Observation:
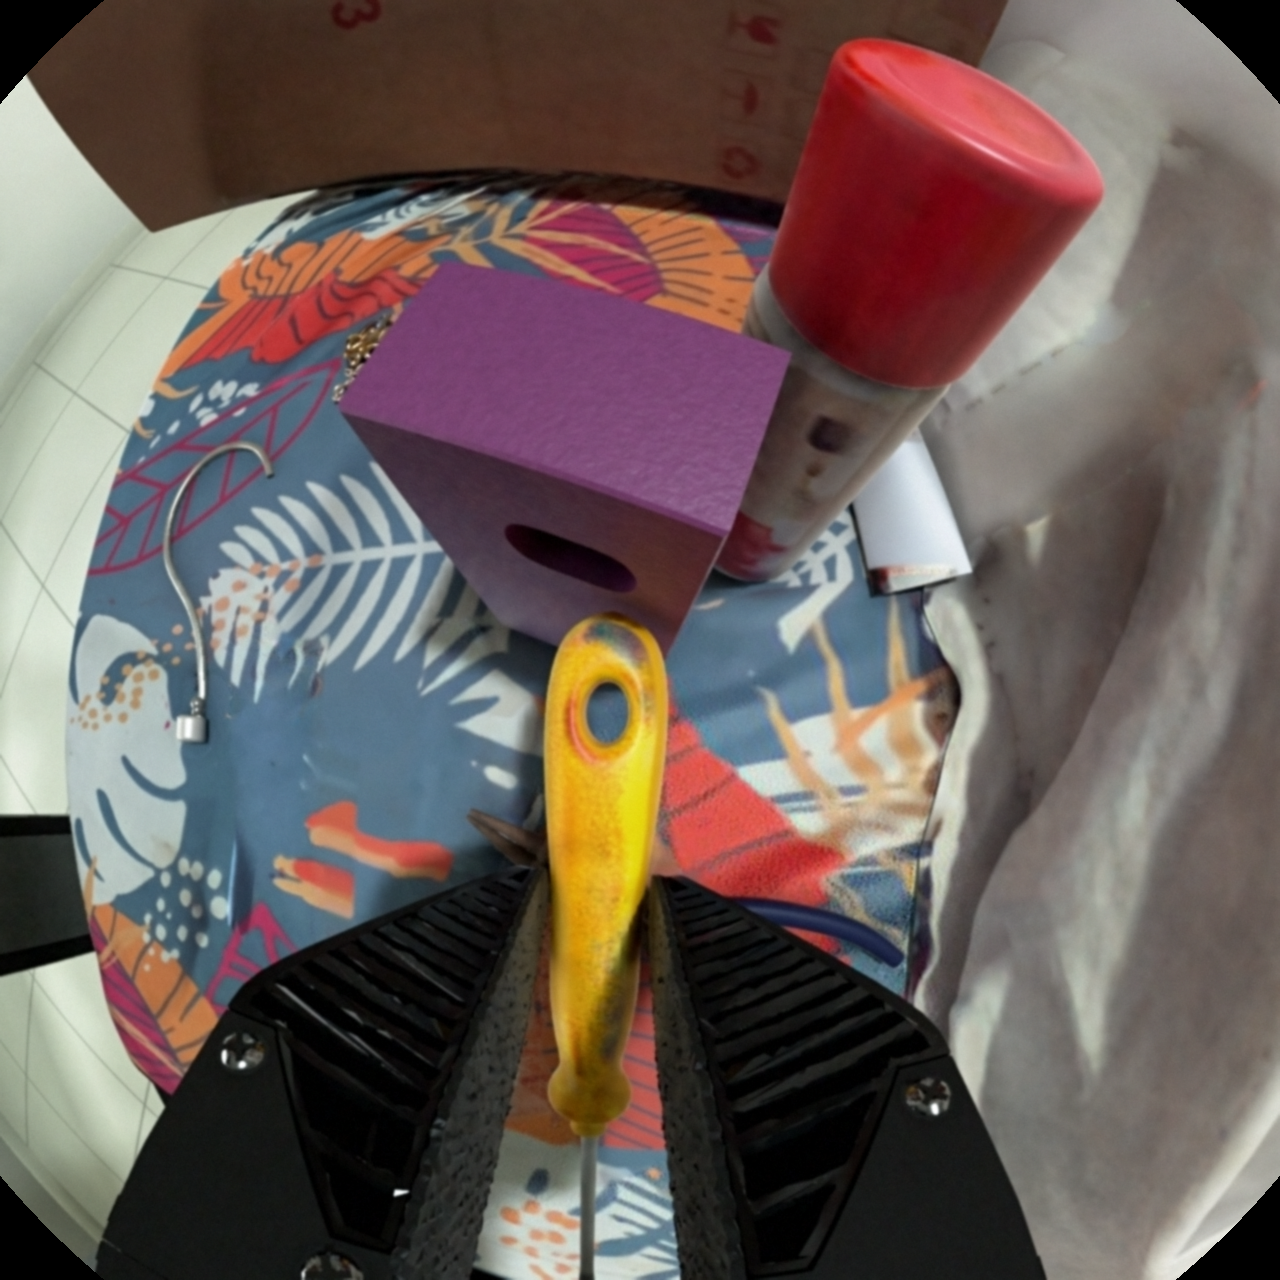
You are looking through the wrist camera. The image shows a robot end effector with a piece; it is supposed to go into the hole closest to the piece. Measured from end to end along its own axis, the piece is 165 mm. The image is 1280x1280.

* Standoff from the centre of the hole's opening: 2.0 mm
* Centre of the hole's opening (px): (569, 559)
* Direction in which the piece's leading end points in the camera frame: [0.05, -0.99, 0.12]
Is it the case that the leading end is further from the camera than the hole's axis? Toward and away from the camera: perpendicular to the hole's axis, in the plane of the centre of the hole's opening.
Yes
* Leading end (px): (612, 611)
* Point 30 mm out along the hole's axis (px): (487, 757)
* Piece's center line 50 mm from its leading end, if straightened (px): (497, 902)
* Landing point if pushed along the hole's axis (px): (617, 600)
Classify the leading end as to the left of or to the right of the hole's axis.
Right
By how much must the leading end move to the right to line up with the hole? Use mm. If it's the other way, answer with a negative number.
-9.0
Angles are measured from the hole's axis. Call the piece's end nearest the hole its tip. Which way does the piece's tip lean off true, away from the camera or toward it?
Toward
